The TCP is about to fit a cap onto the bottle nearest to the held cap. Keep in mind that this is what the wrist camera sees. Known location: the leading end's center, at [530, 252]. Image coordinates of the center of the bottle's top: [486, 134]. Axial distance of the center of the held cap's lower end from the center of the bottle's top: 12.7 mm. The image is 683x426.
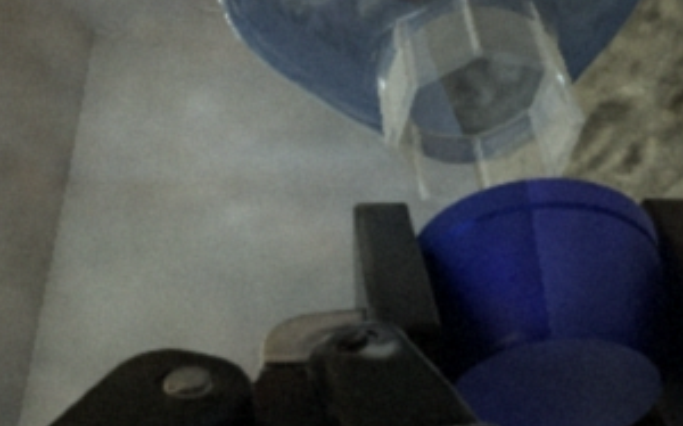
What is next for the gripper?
Tilt the cap's tail end 4° right and 14° to the near side, pivoting on its leading end. Shift the cap 1.6 mm left and 10.8 mm to the near side. Then guide it straight on.
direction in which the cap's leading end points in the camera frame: [-0.03, -0.78, 0.62]
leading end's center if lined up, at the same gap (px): [500, 190]
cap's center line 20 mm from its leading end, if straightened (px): [558, 359]
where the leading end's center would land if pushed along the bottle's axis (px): [514, 194]
